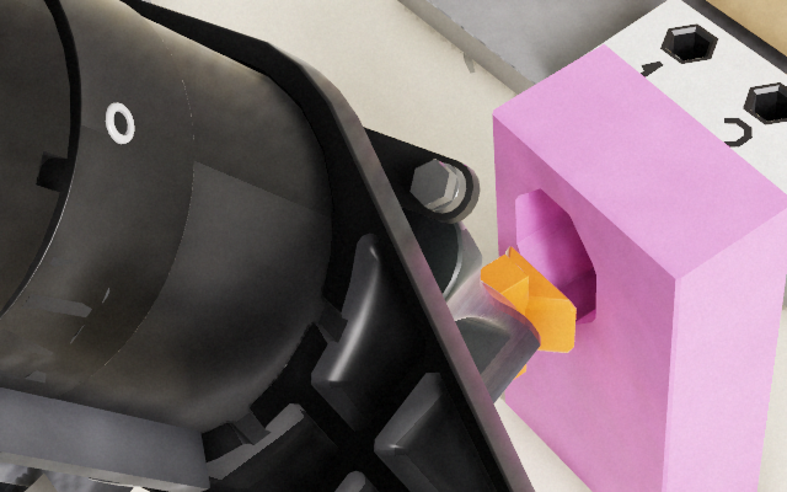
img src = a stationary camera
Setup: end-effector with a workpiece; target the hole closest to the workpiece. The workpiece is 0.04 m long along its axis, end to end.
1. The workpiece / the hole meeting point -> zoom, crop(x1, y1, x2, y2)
crop(430, 90, 770, 430)
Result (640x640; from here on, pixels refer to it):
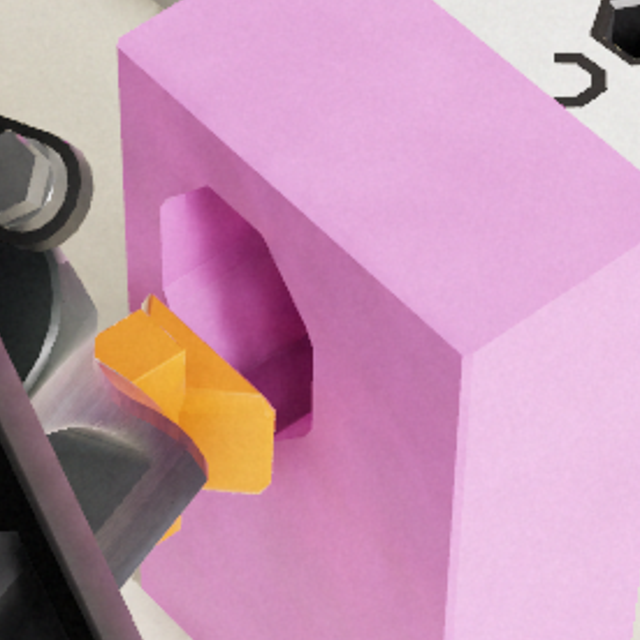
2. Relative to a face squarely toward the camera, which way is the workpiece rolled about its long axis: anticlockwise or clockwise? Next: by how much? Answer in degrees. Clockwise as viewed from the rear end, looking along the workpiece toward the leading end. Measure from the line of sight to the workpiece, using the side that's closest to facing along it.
Anticlockwise, 31.9 degrees
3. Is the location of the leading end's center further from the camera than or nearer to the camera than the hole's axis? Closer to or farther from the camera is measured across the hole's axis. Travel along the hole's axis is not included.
Further
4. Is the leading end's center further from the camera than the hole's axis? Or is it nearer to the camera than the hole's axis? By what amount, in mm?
Further, 7 mm
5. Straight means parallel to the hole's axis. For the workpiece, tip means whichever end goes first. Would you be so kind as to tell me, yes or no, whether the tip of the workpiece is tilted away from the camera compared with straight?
Yes
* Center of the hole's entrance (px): (235, 318)
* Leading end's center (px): (212, 389)
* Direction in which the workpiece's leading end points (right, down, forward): [0.80, -0.47, 0.37]
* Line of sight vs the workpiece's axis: 65.1 degrees
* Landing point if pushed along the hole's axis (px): (237, 373)
